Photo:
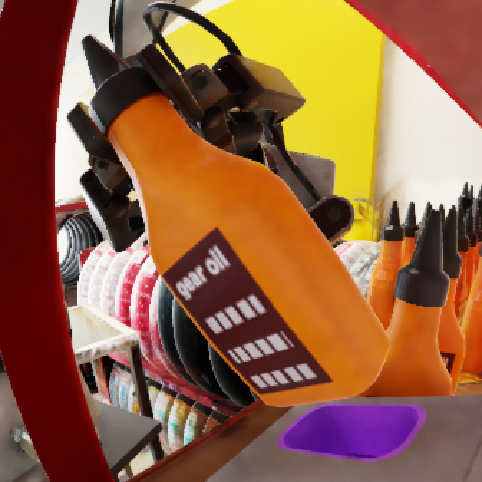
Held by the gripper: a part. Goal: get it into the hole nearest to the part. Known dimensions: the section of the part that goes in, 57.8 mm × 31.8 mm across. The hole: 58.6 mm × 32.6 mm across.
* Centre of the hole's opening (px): x=347, y=427
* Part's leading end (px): x=327, y=377
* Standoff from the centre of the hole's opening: 23 mm
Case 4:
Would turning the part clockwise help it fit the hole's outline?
Yes.
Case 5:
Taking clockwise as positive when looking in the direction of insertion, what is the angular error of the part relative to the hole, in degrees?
-3°
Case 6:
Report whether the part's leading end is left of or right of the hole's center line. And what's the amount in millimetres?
0 mm
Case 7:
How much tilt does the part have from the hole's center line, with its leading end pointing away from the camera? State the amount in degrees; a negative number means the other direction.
+7
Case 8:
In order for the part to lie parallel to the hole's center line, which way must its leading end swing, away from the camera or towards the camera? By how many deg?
7° towards
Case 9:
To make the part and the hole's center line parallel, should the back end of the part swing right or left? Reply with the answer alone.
Right
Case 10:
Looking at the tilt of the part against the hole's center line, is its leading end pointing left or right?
Right
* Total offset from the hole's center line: 0 mm
